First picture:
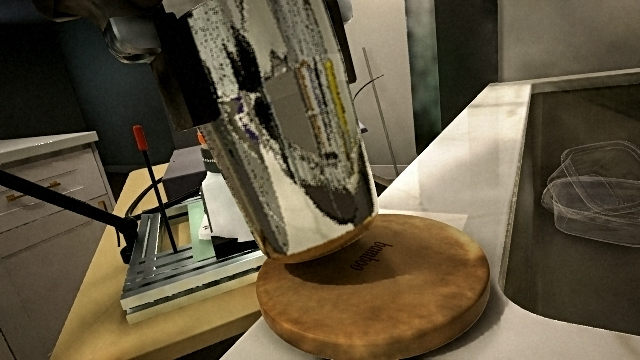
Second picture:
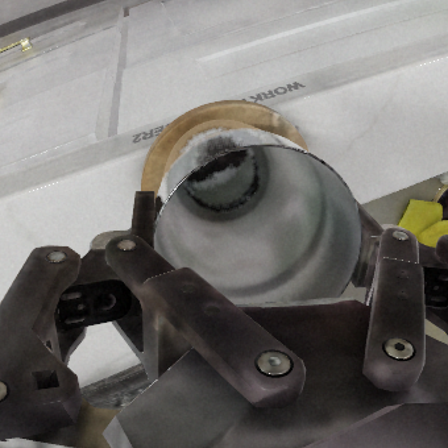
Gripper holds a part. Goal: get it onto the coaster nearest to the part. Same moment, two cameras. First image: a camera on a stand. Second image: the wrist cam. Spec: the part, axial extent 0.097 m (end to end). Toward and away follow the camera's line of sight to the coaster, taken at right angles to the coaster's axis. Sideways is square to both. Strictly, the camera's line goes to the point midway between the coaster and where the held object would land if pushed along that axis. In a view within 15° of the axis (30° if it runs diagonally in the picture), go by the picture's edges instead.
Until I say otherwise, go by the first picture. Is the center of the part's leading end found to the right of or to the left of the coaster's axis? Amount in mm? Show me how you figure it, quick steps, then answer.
Leading end at (325, 239), coaster at (366, 258)
Gap along the axis ≈ 8.3 mm
Pushed straight on, it lands at (327, 256)
Its miss has a component of 37.4 px left
Scale that way ≈ 2.24 px/mm
Offset = 37.4 / 2.24 = 16.7 mm
Final answer: Left, 16.7 mm

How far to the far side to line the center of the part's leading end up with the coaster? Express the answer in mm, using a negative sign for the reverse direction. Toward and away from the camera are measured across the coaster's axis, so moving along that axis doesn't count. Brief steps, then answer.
The first picture: leading end at (325, 239), coaster at (366, 258)
The second picture: leading end at (219, 171), coaster at (229, 189)
Let g be the gap along the axis, d the offset away from the first picture's camera, and s the offset to the right in the first picture
s ≈ -16.7 mm
In the first picture it looks 9.9 mm out along the axis: 0.86 g + 0.51 d + 0.03 s = 9.9
In the second picture it looks -1.8 mm across the axis (right is positive): 0.89 d + 0.45 s = -1.8
Solving: g = 8.3 mm, d = 6.4 mm
Final answer: -6.4

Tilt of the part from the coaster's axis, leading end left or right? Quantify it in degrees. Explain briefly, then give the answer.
Leading end at (325, 239)
50 mm back along its center line: (284, 135)
If it were straight, that would be at (306, 130)
The difference has a component of 24.6 px left
At about 2.38 px/mm, that's 24.6 / 2.38 = 10.3 mm
Its back end leans asin(10.3 / 50) = 12° that way, so its leading end points right
Final answer: Right, 12 degrees

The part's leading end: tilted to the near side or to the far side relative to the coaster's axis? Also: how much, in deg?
Near side, 9 degrees

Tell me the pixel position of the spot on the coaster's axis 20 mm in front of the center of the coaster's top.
(360, 216)

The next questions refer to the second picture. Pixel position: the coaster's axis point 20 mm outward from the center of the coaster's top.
(237, 209)

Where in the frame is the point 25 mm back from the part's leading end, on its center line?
(226, 184)

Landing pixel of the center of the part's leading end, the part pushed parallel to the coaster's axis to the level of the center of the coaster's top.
(216, 163)

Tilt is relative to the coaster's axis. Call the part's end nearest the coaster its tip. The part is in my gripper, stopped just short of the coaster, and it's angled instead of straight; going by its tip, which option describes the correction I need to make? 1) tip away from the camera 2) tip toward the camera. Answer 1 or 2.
2

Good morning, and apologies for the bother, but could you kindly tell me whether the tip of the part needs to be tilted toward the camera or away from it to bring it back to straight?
Toward
